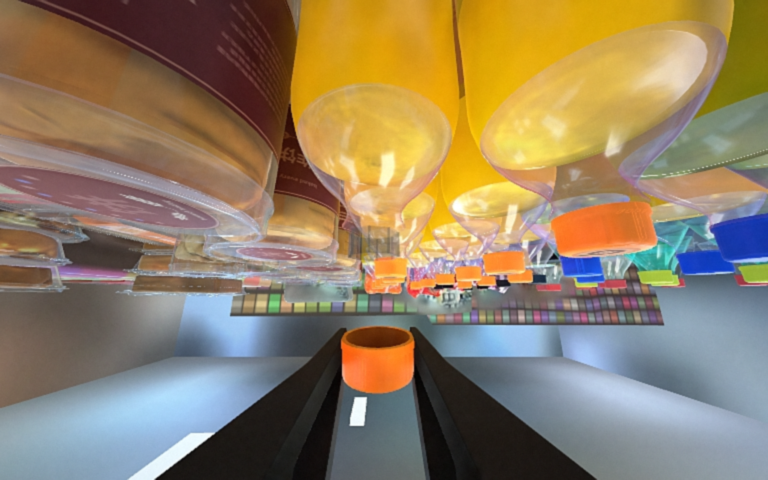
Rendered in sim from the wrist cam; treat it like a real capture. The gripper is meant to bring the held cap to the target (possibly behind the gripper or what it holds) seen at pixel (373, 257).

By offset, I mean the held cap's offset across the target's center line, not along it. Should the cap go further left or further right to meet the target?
left
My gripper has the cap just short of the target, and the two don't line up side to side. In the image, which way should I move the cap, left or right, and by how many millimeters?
Left, 2.7 mm
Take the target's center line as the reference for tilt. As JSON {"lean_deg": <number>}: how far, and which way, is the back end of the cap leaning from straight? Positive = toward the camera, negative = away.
{"lean_deg": -8}
